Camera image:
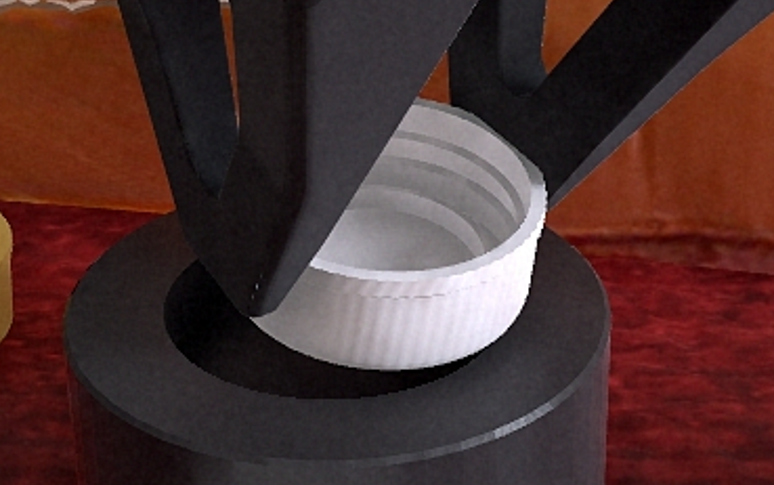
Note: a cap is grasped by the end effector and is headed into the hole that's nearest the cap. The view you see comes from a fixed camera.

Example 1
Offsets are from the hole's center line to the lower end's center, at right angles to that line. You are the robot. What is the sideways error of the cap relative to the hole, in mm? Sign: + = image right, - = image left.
+4.8 mm
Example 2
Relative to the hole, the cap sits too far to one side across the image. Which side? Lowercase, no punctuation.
right
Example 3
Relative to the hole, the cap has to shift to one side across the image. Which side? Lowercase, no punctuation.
left
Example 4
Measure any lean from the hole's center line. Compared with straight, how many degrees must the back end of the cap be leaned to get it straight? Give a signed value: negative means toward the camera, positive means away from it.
+7°
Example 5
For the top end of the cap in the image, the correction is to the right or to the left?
left
